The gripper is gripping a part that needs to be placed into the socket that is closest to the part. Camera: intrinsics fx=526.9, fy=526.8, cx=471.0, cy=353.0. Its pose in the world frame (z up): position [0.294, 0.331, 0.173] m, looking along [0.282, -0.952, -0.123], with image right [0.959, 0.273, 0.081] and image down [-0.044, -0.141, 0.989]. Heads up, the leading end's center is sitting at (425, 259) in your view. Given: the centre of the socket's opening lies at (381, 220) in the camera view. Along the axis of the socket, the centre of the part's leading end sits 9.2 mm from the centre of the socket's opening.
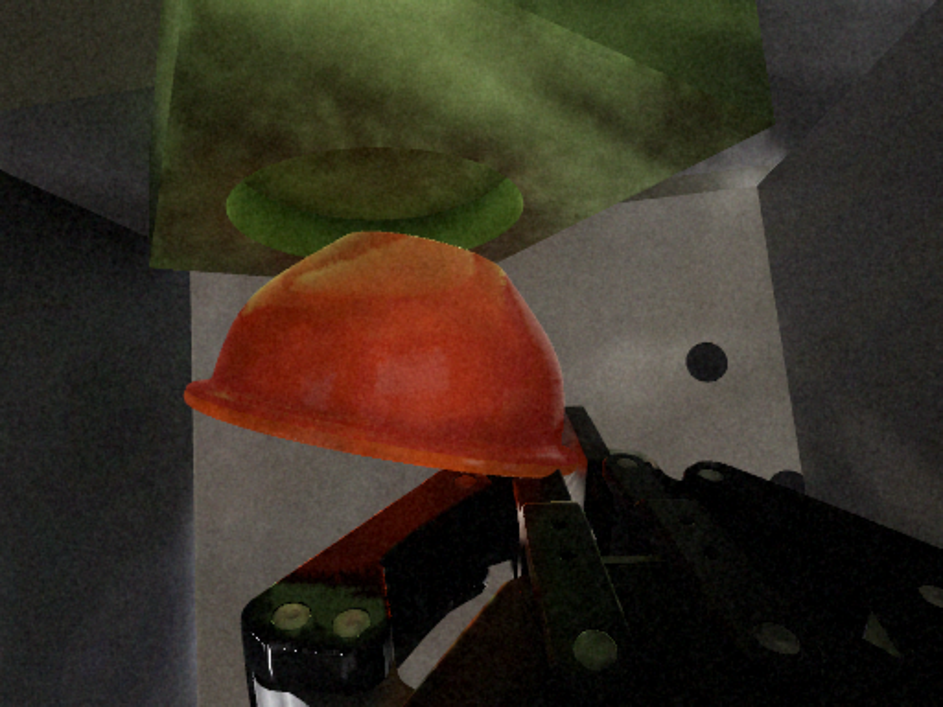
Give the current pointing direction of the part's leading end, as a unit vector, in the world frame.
[0.25, 0.13, -0.96]
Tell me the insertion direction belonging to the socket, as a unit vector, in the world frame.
[0.00, 0.00, -1.00]
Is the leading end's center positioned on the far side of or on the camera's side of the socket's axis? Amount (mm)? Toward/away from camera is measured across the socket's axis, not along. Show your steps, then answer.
Leading end at (425, 259), socket at (381, 220)
Gap along the axis ≈ 9.2 mm
Pushed straight in, it lands at (422, 229)
Its miss has a component of 10.9 px away from the camera
Scale that way ≈ 1.27 px/mm
Offset = 10.9 / 1.27 = 8.6 mm
So: Far side, 8.6 mm
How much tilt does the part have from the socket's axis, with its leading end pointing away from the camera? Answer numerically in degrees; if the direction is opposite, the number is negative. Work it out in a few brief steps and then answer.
If it were straight, the part would be seen about 72° from end-on
It's seen about 77° from end-on
Its rear end leans 77 - 72 = 5° away from the camera, so its leading end points towards the camera
So: -5
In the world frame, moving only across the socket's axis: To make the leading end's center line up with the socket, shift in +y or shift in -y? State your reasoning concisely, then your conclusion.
Move right ≈ -11.7 mm, along [0.98, 0.17, 0.00]
Move away from the camera ≈ -8.6 mm, along [0.17, -0.98, 0.00]
y: -11.7 × 0.17 + -8.6 × -0.98 = 6.4 mm
So: +y
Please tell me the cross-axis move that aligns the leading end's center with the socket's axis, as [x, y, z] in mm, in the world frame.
[-13.0, 6.4, 0.0]
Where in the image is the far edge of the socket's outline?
(389, 262)
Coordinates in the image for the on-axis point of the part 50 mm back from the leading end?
(391, 423)
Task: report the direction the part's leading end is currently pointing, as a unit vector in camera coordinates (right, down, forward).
[0.19, -0.98, 0.07]
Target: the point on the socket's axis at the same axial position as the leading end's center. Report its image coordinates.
(383, 251)
